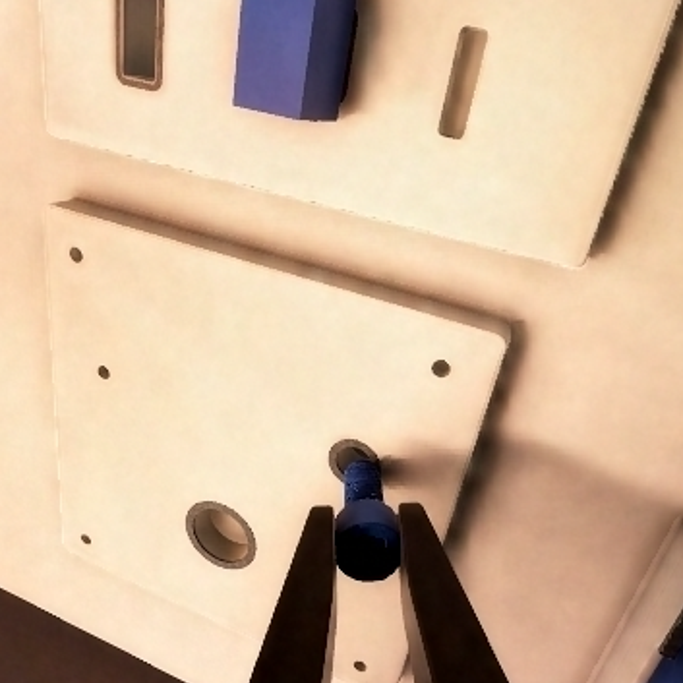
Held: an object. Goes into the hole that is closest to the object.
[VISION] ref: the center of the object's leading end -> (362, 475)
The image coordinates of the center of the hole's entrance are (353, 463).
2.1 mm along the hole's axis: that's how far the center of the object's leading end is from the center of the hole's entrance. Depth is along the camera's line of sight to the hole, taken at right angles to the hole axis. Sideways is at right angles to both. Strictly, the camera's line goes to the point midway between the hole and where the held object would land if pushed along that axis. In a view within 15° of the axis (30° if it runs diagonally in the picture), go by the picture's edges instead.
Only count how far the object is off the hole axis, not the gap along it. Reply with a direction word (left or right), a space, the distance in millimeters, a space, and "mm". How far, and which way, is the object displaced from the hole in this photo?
right 3.0 mm
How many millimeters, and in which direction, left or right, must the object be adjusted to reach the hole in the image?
3.0 mm, left
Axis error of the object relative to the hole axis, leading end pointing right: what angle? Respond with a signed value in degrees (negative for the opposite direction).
-17
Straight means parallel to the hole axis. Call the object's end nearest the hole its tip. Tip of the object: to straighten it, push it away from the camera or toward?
Toward
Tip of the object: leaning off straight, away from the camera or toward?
Away
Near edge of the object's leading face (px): (370, 460)
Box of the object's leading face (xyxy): [343, 459, 380, 492]
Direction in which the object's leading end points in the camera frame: [-0.02, -0.31, 0.95]
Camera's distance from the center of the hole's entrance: 13.3 cm
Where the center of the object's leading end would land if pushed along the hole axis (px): (365, 471)
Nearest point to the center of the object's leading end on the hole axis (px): (350, 468)
